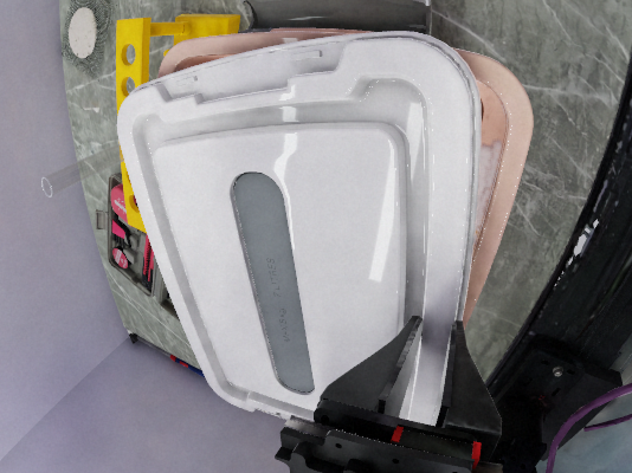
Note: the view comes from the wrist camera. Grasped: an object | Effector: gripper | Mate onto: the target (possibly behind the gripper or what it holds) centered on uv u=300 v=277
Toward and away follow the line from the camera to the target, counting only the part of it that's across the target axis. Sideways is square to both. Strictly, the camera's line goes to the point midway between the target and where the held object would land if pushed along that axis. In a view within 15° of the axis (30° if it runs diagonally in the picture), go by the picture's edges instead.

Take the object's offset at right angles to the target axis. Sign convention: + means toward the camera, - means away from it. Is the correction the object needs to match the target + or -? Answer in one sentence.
The correction is +.

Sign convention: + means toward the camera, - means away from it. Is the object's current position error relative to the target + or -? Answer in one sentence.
The error is -.

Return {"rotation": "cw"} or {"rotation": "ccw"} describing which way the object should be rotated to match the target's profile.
{"rotation": "cw"}
